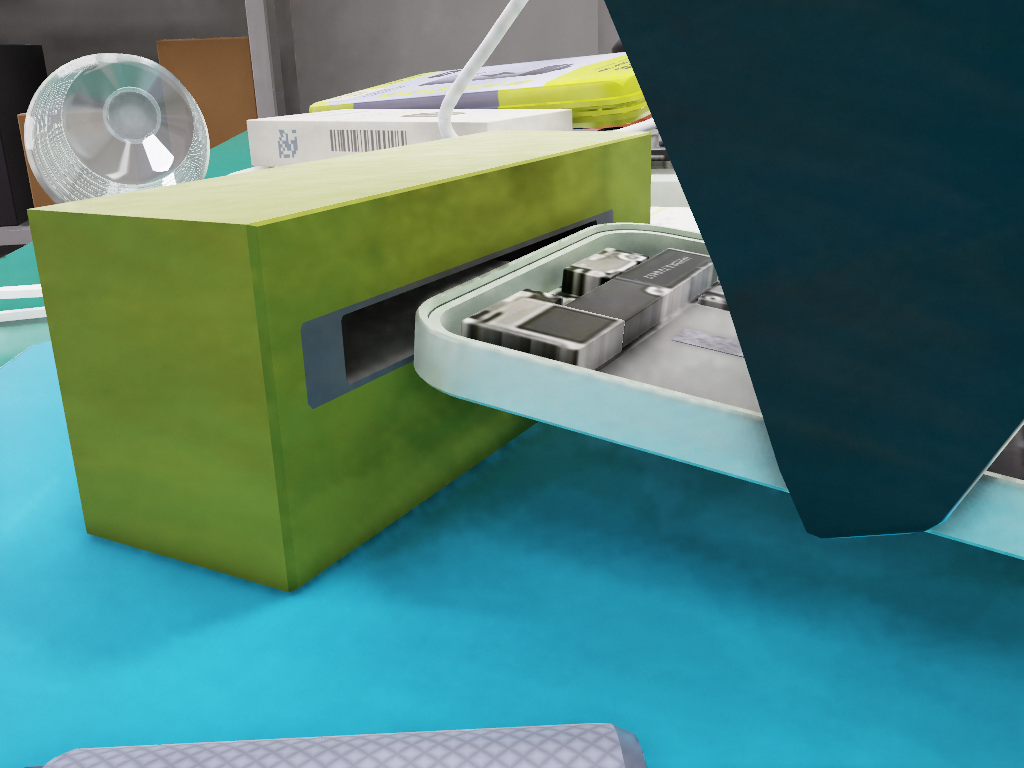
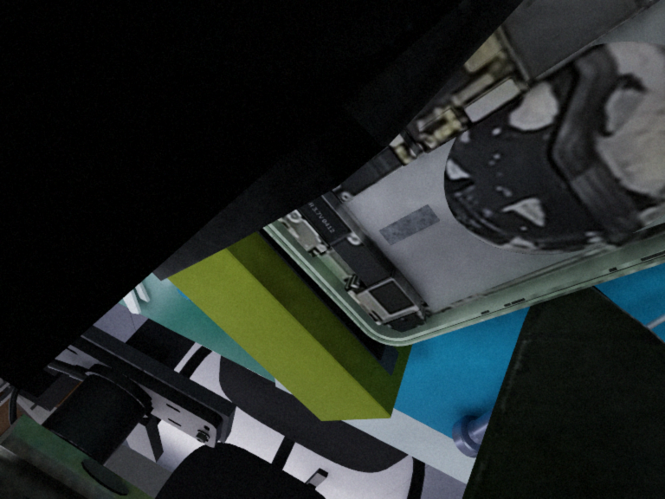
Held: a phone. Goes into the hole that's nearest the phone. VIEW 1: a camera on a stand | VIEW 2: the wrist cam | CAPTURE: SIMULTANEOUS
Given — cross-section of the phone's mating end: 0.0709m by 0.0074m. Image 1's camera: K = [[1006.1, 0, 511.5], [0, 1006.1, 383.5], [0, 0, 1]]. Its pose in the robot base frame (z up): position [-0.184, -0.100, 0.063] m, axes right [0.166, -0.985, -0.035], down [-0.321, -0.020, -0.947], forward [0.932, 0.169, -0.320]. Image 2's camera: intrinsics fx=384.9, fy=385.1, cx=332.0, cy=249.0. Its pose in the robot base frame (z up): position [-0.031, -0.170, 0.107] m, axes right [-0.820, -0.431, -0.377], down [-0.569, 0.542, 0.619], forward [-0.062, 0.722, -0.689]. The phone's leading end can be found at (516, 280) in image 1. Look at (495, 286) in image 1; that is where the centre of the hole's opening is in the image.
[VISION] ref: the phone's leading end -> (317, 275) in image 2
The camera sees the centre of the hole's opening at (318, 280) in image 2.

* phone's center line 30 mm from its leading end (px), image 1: (709, 324)
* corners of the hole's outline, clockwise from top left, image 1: (340, 316), (597, 219), (597, 267), (346, 385)
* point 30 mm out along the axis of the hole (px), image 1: (689, 305)
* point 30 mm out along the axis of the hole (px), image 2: (390, 251)
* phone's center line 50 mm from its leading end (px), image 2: (459, 200)
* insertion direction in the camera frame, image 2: [-0.68, 0.32, 0.66]
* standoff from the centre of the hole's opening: 2.2 mm
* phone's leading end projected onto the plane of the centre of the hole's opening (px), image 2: (313, 277)
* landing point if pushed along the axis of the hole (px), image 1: (503, 279)

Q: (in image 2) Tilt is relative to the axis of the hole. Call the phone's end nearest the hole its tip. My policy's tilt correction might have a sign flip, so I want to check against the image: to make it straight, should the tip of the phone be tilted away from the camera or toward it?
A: The tip should be tilted away from the camera.

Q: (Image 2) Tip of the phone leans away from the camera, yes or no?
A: No

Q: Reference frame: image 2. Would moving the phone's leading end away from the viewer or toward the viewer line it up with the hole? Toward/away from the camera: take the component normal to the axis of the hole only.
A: away

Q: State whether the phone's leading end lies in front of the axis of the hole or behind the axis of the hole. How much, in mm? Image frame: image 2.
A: in front, 1.6 mm

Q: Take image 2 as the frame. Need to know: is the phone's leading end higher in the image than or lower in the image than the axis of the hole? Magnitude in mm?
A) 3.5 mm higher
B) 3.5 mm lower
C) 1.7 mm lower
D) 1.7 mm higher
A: D

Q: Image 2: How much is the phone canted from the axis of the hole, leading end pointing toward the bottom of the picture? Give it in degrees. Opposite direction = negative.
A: 4

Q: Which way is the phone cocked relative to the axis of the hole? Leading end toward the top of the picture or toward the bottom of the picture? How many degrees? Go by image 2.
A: down, 4 degrees

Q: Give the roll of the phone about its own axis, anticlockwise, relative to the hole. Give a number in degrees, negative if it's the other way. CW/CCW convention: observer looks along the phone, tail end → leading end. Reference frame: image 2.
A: 1
